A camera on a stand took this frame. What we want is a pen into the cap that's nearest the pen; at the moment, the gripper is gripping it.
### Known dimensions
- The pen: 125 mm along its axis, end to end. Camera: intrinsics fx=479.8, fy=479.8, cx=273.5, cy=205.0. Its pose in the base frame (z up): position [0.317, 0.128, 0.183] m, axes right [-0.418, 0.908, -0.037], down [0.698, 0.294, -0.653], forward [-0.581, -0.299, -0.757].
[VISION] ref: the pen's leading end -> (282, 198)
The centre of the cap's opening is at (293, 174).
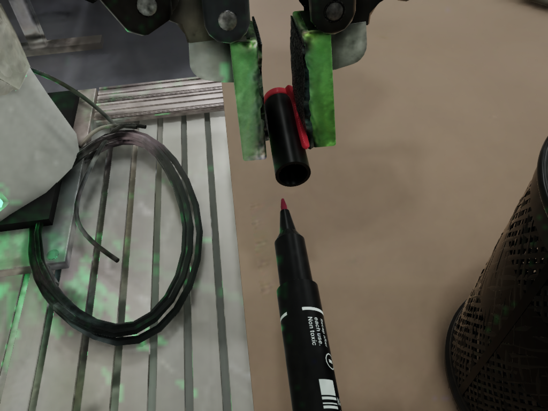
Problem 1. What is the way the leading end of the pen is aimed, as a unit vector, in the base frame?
[-0.86, -0.52, 0.03]
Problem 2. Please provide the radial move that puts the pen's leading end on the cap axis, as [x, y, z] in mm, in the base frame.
[-2.1, 3.5, 3.8]
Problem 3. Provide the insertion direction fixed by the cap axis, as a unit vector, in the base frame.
[-0.85, -0.52, 0.01]
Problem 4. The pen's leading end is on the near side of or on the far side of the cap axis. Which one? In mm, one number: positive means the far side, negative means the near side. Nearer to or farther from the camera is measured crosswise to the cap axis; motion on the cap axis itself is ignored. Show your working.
Leading end at (282, 198), cap at (293, 174)
Gap along the axis ≈ 5.8 mm
Pushed straight in, it lands at (280, 184)
Its miss has a component of 7.4 px to the far side
Scale that way ≈ 2.24 px/mm
Offset = 7.4 / 2.24 = 3.3 mm
=> 3.3
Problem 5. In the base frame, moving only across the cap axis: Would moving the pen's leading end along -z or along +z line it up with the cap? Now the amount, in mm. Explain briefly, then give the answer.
Move right ≈ 4.5 mm, along [-0.52, 0.85, 0.11]
Move to the far side ≈ -3.3 mm, along [-0.07, 0.09, -0.99]
z: 4.5 × 0.11 + -3.3 × -0.99 = 3.8 mm
=> 3.8 mm +z
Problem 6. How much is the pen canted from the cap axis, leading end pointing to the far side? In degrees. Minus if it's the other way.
-1
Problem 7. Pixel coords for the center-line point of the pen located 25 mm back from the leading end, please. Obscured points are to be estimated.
(294, 269)
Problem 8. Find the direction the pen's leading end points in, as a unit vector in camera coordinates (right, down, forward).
[-0.11, -0.77, 0.63]
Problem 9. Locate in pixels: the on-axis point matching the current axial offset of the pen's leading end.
(296, 188)
